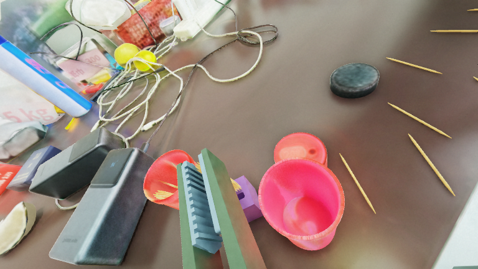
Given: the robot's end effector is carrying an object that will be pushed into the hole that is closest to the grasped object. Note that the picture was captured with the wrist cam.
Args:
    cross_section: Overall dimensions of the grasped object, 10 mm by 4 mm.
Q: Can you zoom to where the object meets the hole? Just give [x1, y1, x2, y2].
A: [180, 140, 280, 240]
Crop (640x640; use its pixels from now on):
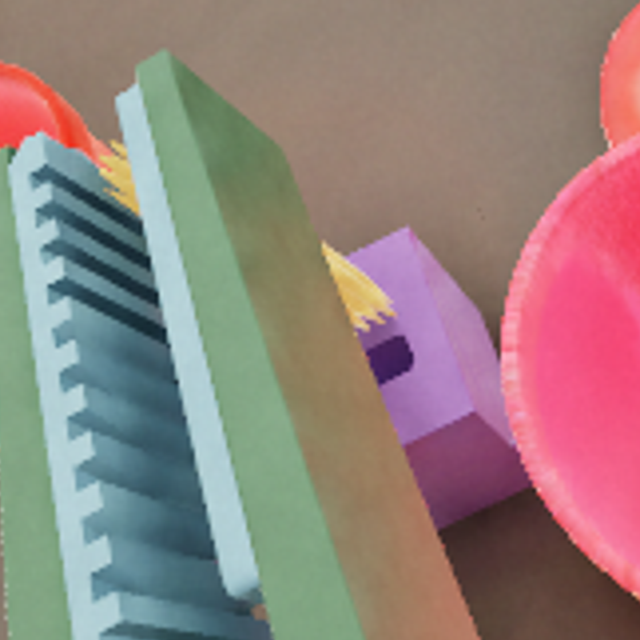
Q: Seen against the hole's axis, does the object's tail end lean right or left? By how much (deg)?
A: Left, 3 deg
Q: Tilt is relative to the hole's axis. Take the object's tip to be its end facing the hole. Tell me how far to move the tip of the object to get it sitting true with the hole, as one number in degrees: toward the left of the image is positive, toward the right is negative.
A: 3°
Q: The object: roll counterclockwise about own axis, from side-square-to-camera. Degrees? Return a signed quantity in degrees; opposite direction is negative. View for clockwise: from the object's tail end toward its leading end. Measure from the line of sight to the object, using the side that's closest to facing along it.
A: -32
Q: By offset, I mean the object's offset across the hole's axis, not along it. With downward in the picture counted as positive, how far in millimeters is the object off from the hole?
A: -4.8 mm
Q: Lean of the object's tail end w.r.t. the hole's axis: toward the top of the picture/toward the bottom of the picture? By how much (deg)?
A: Down, 2 deg
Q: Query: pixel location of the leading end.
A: (369, 324)
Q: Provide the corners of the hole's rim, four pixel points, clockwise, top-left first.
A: (332, 366), (404, 331), (417, 367), (343, 403)
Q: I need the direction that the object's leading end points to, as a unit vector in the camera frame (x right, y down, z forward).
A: [0.41, 0.52, 0.75]
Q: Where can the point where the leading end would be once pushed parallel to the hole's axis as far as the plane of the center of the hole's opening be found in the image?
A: (377, 332)
